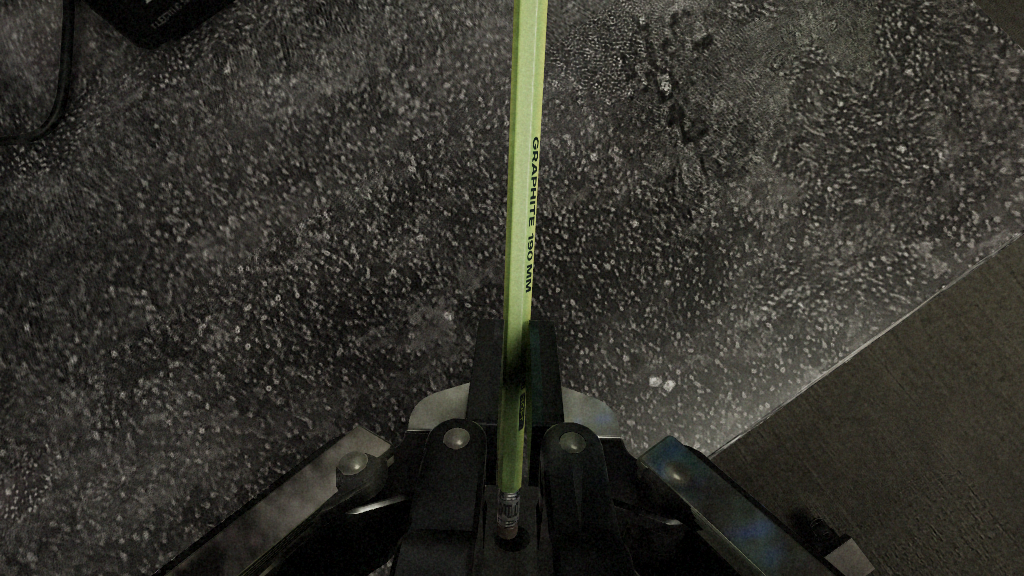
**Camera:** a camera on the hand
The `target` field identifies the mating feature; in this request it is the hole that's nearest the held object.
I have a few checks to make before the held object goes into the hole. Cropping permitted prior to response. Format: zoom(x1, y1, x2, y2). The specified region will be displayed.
zoom(440, 430, 580, 570)
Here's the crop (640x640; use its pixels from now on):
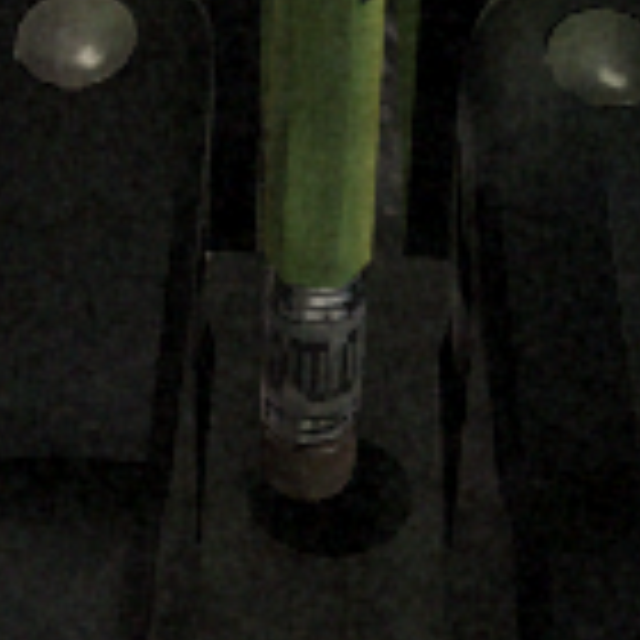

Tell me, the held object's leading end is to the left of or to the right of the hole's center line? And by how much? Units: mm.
2 mm left

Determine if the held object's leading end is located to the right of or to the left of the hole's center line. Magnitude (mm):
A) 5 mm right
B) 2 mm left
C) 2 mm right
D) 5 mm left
B

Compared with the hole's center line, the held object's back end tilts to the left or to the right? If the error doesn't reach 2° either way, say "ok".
ok

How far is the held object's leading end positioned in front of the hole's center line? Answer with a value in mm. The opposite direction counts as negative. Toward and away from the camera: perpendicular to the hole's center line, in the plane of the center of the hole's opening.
0

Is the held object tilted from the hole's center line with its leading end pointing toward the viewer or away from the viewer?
away

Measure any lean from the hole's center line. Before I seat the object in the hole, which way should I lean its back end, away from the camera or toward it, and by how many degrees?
Away from the camera, by 5 degrees.
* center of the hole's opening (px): [329, 491]
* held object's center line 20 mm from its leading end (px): [317, 245]
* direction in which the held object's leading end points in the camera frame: [-0.04, 0.94, 0.34]
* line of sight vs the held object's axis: 44°
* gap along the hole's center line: 2 mm
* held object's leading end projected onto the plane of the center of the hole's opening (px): [305, 488]
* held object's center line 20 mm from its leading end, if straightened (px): [320, 227]
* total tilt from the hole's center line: 5°
